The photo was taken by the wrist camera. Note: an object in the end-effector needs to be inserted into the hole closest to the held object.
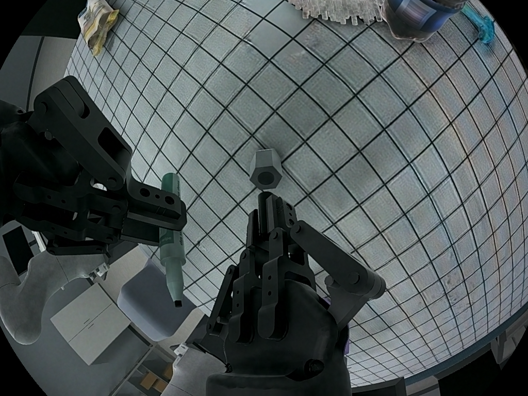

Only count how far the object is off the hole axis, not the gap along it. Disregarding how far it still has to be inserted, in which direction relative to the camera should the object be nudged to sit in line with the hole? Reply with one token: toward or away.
toward
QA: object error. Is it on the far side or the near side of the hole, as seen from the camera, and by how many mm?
Far side, 2.3 mm
